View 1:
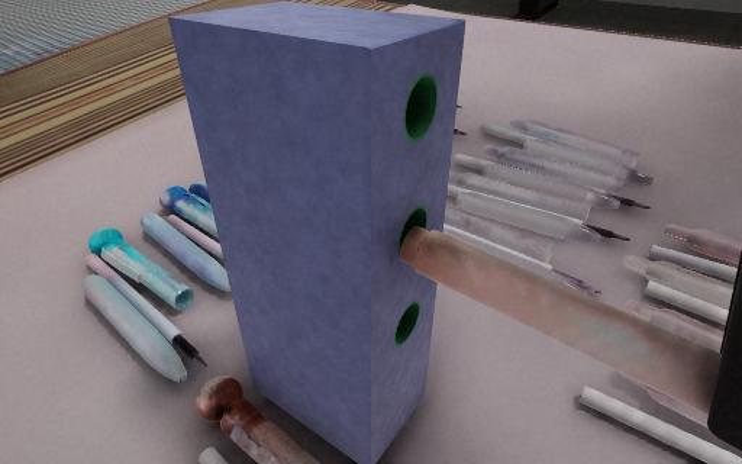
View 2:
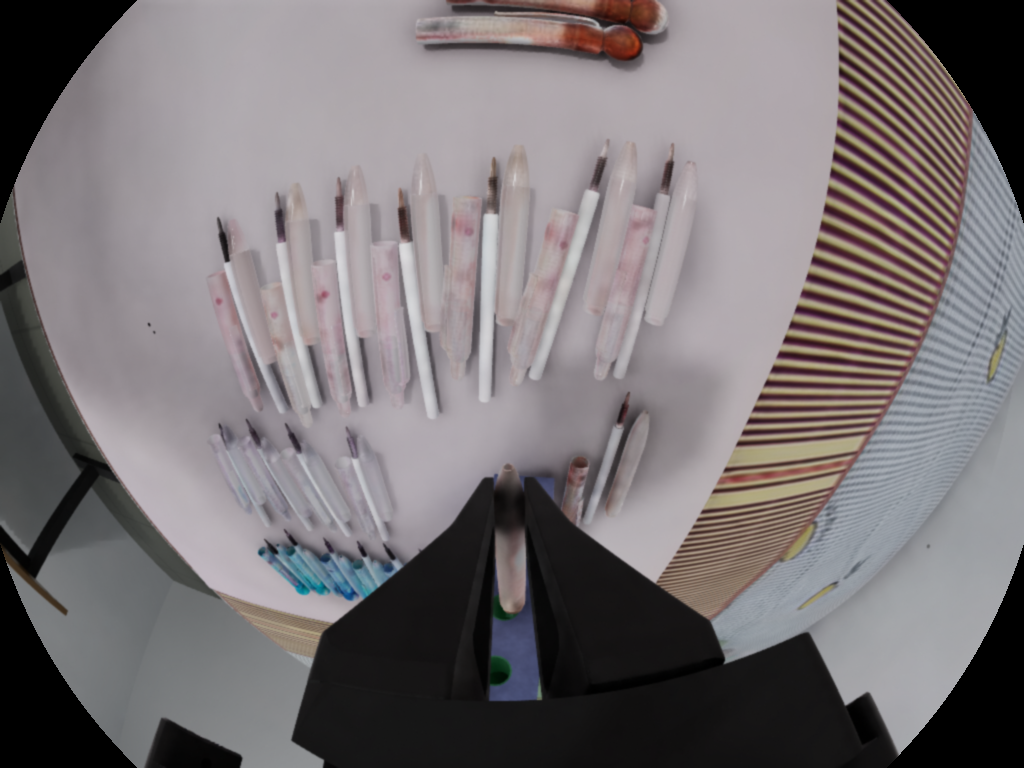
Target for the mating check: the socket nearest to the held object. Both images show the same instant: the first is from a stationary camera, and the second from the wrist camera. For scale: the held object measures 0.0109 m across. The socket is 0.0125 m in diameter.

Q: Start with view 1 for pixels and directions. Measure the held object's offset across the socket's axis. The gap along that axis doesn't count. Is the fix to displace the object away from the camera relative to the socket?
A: Yes
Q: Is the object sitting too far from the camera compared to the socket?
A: No
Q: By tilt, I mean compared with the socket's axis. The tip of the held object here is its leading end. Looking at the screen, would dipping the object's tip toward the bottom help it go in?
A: Yes
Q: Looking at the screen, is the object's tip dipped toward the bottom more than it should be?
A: No
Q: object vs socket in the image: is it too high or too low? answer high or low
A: low
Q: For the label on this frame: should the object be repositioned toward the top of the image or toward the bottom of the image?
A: Top
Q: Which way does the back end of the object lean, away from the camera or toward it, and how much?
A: Away from the camera, 3 degrees.
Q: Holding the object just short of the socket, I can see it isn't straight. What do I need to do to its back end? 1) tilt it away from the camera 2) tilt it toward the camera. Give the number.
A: 2
